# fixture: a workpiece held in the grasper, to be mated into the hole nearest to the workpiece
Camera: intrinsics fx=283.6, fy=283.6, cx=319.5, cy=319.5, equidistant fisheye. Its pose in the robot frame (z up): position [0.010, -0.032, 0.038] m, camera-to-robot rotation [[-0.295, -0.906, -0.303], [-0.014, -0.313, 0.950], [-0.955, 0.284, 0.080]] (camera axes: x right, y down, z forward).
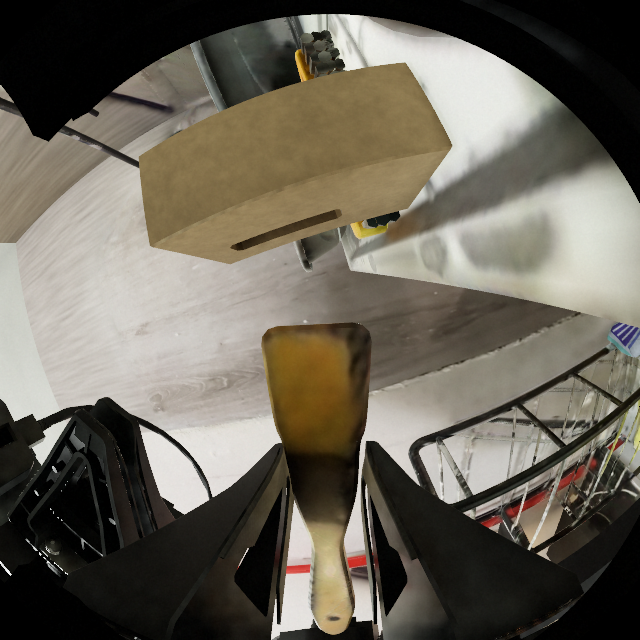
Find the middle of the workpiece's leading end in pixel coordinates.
x=314, y=323

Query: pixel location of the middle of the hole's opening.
x=286, y=230

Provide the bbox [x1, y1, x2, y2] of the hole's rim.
[227, 207, 342, 251]

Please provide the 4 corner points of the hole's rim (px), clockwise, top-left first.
x=227, y=247, x=341, y=207, x=342, y=216, x=239, y=251

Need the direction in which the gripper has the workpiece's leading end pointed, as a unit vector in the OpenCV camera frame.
[-0.06, -1.00, -0.01]

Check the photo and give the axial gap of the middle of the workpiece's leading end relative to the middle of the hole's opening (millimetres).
31.6 mm

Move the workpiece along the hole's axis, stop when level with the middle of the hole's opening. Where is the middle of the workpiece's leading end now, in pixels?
x=286, y=230

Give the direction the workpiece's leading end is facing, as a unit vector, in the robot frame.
[0.92, 0.31, -0.22]

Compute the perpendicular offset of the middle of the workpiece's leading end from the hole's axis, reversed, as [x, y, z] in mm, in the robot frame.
[0.0, 0.1, 0.0]

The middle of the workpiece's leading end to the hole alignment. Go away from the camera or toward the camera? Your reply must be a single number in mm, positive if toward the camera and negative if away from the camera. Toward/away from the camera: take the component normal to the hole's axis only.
-0.1

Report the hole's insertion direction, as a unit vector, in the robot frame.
[0.97, 0.24, 0.00]

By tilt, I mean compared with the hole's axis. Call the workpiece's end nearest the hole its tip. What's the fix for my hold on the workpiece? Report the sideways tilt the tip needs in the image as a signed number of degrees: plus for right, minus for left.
-13°

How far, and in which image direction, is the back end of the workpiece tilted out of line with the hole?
13° to the left

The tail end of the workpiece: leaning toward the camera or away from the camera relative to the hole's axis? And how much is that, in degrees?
Toward, 3°

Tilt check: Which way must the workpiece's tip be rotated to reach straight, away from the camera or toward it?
The tip must be rotated 3° toward the camera.

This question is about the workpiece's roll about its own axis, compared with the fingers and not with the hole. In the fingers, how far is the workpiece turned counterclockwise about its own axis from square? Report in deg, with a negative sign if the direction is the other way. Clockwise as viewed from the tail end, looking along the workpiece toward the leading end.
5
